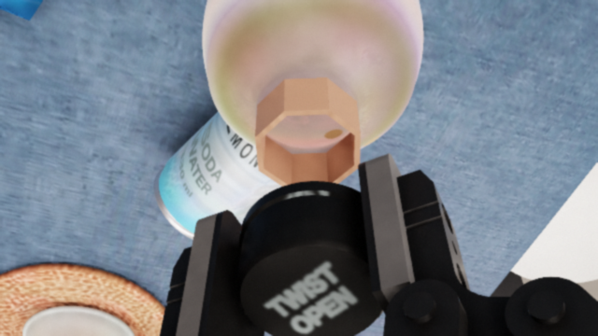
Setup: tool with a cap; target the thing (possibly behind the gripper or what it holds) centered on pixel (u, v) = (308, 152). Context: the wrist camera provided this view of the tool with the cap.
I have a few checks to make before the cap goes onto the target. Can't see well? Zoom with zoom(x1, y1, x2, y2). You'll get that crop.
zoom(190, 46, 480, 336)
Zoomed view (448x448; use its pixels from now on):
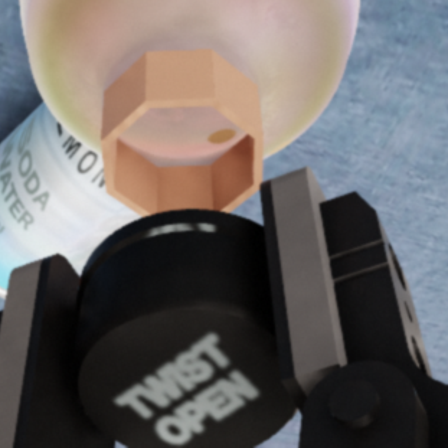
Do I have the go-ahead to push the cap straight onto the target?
No. Tilt the cap's back end 2° away from the camera, pivoting on its leading end. Shift the cap 2.8 mm towards the camera. Then slide it straight on.
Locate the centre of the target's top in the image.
(182, 164)
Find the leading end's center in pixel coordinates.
(193, 298)
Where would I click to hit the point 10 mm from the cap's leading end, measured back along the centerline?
(193, 349)
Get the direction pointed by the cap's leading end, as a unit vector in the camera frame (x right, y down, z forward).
[0.02, -0.61, 0.79]
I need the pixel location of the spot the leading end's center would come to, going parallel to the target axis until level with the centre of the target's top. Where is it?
(189, 177)
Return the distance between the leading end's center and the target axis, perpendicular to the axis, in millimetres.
3.0 mm
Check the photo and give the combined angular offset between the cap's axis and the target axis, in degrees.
3°
